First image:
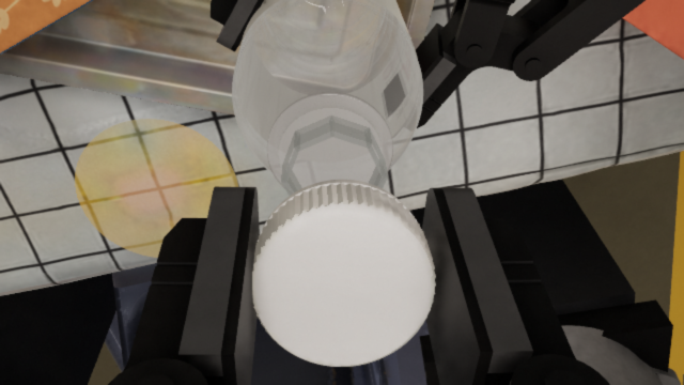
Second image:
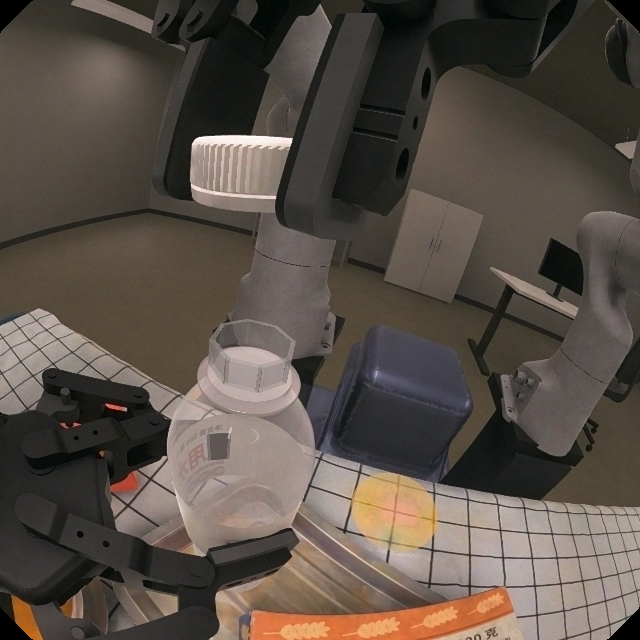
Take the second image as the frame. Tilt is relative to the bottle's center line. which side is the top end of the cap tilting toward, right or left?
left
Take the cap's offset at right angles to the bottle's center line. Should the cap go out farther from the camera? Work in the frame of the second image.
Yes
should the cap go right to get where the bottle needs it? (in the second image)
yes
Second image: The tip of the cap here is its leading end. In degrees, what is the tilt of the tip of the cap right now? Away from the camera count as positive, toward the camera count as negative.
+8°
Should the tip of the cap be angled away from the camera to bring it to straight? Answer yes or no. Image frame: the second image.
no
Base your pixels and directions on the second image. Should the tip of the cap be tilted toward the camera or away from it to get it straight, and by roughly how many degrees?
Toward the camera, 8°
